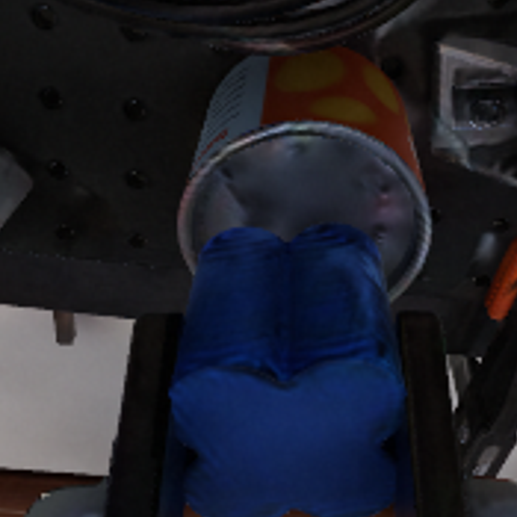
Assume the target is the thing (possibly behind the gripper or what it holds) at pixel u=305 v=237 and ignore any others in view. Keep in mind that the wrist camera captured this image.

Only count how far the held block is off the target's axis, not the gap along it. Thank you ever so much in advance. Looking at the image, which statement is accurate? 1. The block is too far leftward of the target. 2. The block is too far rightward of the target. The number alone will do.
1
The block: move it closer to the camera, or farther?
Farther
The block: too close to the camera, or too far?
Too close
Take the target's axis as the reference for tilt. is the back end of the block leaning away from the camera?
no
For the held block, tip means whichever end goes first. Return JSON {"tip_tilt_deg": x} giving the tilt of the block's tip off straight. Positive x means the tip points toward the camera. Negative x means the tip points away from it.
{"tip_tilt_deg": -6}
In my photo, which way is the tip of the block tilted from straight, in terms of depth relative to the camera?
Away from the camera
